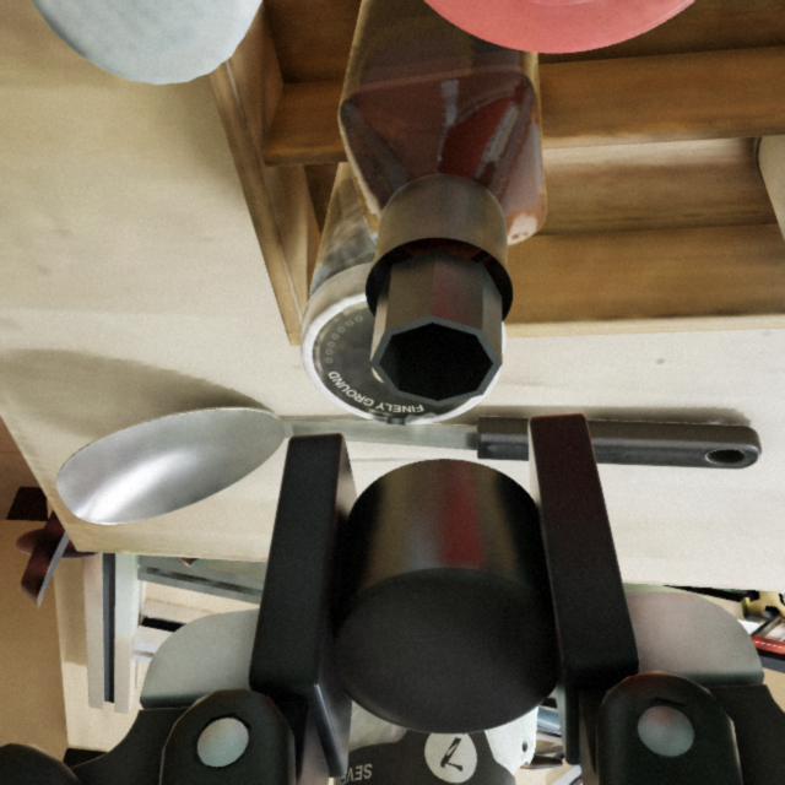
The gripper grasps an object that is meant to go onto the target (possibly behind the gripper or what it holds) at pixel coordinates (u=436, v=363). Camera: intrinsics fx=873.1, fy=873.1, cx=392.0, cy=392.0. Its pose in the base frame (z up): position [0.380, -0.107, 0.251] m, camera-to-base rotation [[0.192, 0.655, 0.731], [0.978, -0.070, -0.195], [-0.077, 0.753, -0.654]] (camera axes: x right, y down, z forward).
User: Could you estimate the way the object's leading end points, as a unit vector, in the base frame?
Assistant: [0.28, -0.09, -0.96]
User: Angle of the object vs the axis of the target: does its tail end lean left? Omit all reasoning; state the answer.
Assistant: no
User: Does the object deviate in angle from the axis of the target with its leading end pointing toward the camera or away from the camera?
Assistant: away
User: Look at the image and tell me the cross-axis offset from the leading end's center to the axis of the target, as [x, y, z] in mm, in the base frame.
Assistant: [5.3, -3.6, 0.0]
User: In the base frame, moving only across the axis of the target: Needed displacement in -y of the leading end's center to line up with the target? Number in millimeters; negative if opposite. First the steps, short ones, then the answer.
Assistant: Move right ≈ -2.6 mm, along [0.18, 0.98, 0.00]
Move away from the camera ≈ 5.9 mm, along [0.98, -0.18, 0.00]
y: -2.6 × 0.98 + 5.9 × -0.18 = -3.6 mm
Final answer: 3.6
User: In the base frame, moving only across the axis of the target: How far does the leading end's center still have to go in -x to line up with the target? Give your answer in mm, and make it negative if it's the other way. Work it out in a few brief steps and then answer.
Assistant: Move right ≈ -2.6 mm, along [0.18, 0.98, 0.00]
Move away from the camera ≈ 5.9 mm, along [0.98, -0.18, 0.00]
x: -2.6 × 0.18 + 5.9 × 0.98 = 5.3 mm
Final answer: -5.3
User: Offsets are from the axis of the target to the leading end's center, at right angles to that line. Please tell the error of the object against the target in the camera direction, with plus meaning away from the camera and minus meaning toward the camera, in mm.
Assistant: -5.9 mm
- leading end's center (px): (444, 538)
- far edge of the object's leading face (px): (441, 609)
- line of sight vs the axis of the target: 47°
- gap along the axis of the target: 36.6 mm
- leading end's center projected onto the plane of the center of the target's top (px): (453, 339)
